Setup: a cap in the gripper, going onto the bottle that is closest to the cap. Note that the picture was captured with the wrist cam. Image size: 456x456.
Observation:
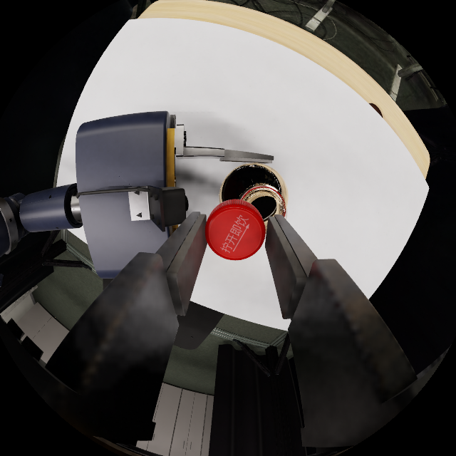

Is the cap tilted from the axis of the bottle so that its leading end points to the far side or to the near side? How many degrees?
0.0°
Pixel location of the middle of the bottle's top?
(265, 215)
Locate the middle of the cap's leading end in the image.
(235, 226)
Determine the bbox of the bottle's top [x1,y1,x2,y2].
[243, 193, 287, 236]
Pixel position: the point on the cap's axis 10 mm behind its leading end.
(235, 233)
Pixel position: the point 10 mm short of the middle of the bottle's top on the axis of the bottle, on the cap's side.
(269, 220)
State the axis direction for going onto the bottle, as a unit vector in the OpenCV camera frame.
[0.03, -0.33, 0.94]
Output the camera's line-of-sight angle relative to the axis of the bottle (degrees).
18.2
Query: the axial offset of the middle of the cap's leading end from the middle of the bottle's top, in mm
4.8
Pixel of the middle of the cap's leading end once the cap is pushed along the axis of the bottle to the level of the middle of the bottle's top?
(235, 223)
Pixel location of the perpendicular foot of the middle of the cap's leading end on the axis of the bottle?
(267, 217)
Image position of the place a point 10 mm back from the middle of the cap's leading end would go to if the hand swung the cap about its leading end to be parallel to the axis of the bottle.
(235, 233)
